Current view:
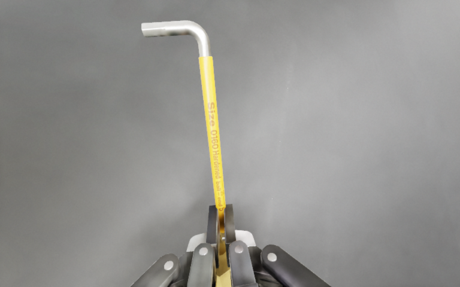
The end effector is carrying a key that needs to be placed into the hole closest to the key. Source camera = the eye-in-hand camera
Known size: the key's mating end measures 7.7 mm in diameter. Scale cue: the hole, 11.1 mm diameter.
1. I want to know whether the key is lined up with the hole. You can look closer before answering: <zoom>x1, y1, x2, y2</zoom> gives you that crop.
<zoom>170, 180, 270, 280</zoom>
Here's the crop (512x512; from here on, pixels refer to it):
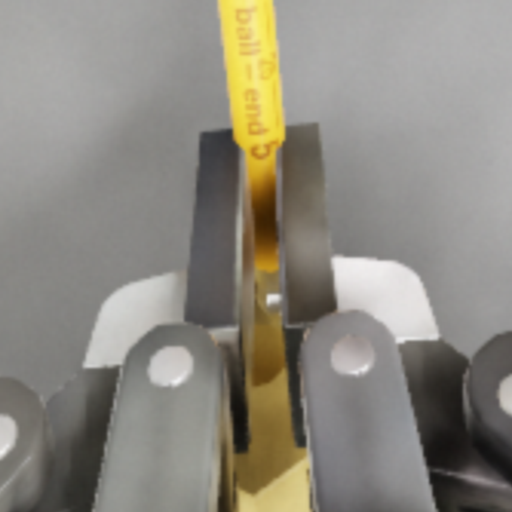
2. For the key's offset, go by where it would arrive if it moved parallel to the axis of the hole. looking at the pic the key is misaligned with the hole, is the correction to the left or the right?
to the left
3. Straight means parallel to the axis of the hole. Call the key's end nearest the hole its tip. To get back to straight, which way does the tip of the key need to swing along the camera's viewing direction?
Toward the camera
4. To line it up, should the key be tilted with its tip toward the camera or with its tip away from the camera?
Tilt it 1.7° with its tip toward the camera.
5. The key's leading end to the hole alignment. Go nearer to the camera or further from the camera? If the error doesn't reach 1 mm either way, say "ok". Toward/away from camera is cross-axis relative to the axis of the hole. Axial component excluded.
Nearer
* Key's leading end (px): x=276, y=303
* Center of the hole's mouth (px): x=254, y=354
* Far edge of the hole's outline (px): x=249, y=325
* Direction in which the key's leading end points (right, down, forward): [0.06, 0.92, 0.39]
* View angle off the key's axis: 39.9°
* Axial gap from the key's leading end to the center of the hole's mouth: 1 mm
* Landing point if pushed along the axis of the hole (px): x=277, y=308
